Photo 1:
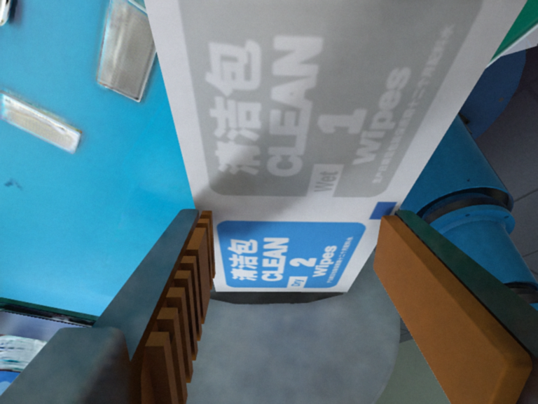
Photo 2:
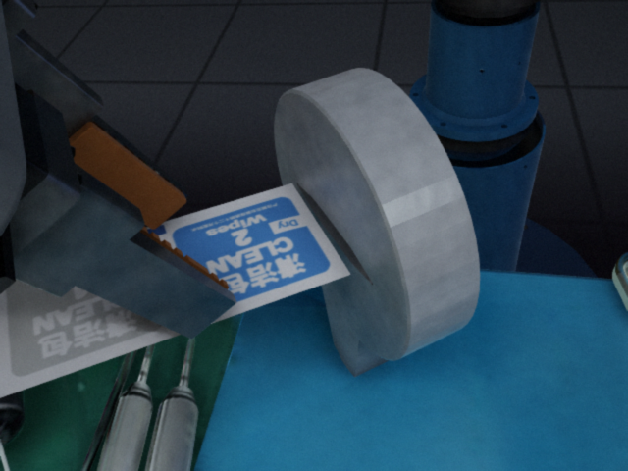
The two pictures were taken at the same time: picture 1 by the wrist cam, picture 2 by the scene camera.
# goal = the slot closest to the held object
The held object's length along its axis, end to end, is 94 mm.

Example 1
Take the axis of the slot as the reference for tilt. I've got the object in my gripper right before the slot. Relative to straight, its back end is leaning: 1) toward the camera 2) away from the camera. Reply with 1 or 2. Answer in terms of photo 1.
1
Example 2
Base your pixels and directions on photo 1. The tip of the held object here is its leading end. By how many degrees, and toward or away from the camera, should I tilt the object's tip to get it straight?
3 degrees, toward the camera.
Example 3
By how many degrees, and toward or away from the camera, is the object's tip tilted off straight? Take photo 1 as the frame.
3 degrees, away from the camera.
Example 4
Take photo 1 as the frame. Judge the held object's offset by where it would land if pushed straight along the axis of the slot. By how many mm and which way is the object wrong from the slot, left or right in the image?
3.7 mm right
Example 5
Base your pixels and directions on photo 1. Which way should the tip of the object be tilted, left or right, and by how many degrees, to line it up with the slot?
Right, 3 degrees
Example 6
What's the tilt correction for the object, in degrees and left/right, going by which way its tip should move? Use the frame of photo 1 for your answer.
3° right
